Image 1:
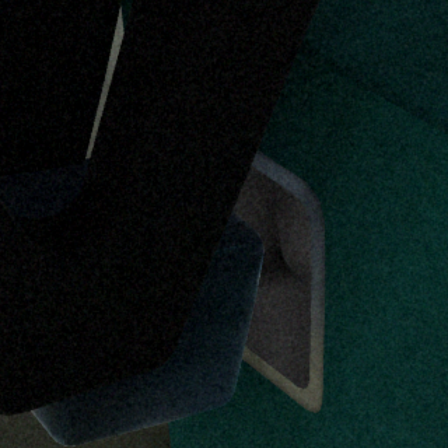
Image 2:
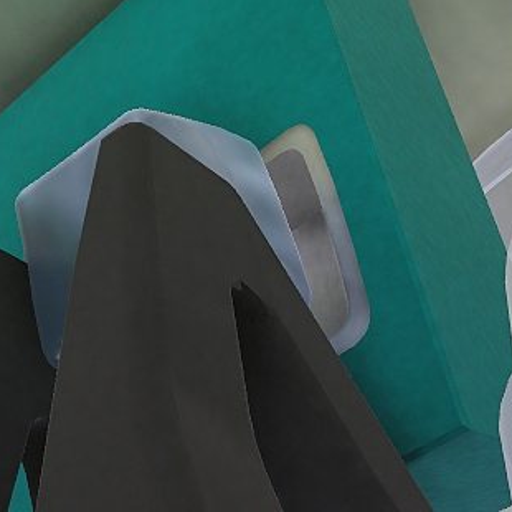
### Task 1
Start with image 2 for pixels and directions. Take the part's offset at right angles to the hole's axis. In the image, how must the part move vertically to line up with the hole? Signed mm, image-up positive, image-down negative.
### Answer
-1 mm
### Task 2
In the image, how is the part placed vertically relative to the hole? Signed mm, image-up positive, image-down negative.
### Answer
+1 mm
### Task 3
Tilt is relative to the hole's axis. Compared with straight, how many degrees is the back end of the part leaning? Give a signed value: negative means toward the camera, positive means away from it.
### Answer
-8°
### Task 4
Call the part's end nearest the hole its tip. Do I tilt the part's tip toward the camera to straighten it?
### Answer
Yes.
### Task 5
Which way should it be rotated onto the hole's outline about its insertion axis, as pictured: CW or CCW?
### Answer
CCW
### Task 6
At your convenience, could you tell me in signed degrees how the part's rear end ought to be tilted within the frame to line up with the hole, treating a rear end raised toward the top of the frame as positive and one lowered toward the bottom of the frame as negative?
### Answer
+5°
